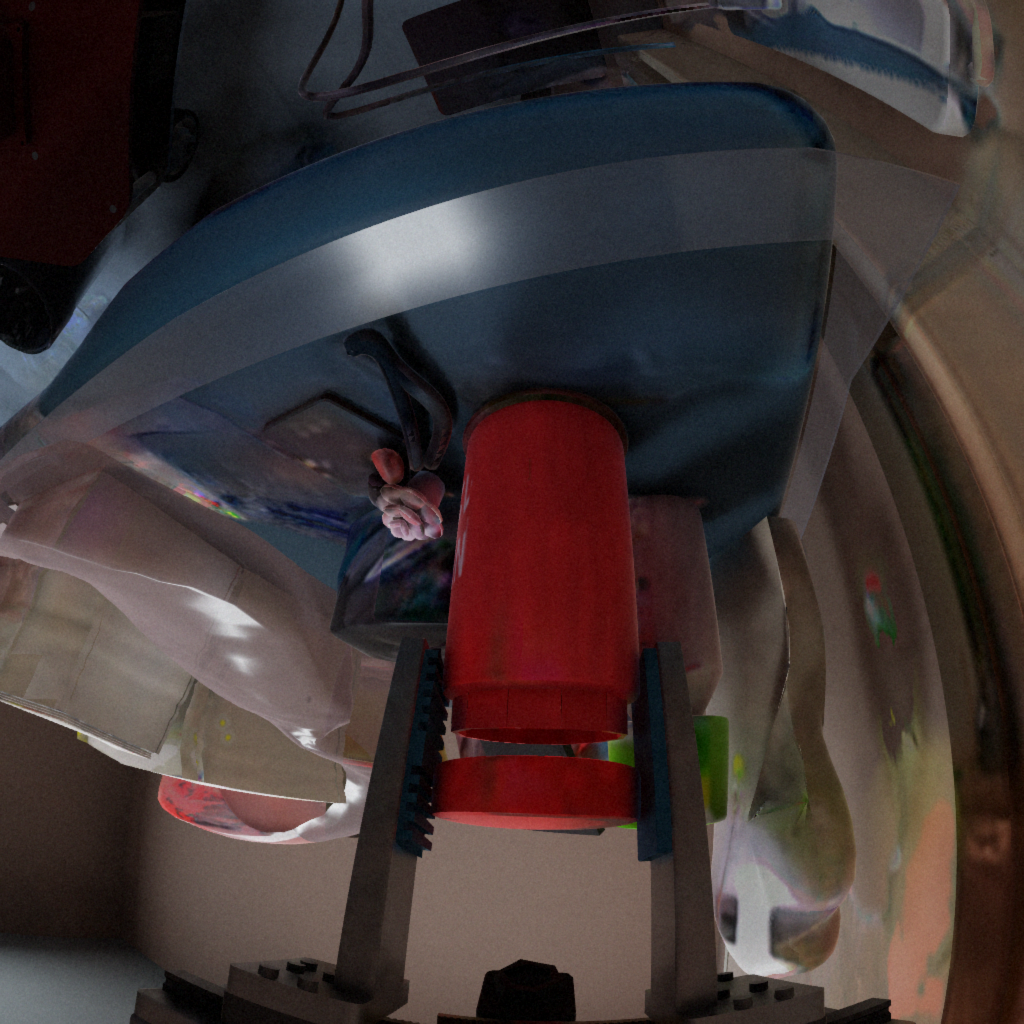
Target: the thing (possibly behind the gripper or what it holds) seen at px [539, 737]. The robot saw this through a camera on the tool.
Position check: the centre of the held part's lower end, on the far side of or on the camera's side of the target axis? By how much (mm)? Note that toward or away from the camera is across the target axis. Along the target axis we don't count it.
Hard to tell from this view: probably between 5 mm to the camera's side and 7 mm to the far side. A closer look or another angle would help.

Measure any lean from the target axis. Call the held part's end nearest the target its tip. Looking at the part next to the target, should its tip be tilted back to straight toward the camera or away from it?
Its tip should be tilted back toward the camera.

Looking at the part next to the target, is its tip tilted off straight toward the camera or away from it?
Its tip is tilted off away from the camera.
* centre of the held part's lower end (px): (537, 774)
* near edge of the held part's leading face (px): (537, 753)
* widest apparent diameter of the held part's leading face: 206 px
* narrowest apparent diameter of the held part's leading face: 35 px
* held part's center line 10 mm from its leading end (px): (535, 815)
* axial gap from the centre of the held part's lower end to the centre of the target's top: 9 mm
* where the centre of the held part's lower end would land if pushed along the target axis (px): (538, 737)
